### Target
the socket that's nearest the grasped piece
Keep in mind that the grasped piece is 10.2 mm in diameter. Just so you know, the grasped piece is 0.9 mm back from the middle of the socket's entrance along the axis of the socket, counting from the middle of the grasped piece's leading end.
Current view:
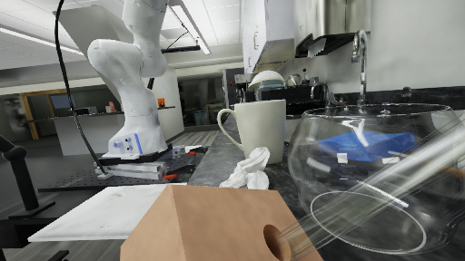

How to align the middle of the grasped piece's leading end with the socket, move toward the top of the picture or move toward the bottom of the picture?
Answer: up
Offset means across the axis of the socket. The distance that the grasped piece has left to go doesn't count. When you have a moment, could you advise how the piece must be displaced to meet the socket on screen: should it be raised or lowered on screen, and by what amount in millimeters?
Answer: Raised, 3 mm
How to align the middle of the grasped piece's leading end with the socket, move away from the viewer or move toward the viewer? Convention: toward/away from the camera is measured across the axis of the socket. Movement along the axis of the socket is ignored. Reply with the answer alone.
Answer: toward
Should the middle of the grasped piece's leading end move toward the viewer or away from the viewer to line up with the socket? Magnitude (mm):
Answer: 2 mm toward
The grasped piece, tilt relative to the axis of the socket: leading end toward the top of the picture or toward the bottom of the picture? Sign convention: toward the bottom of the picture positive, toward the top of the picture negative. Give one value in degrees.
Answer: -3
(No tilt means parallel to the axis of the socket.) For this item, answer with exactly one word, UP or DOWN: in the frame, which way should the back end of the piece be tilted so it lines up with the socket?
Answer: UP
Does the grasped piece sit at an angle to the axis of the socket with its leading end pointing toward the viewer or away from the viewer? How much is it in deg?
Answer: 3° toward
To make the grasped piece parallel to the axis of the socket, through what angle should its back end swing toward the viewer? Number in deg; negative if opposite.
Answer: 3
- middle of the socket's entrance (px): [277, 242]
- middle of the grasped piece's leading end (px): [285, 247]
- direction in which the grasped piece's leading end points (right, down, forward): [-0.65, 0.68, 0.33]
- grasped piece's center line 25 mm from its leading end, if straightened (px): [337, 210]
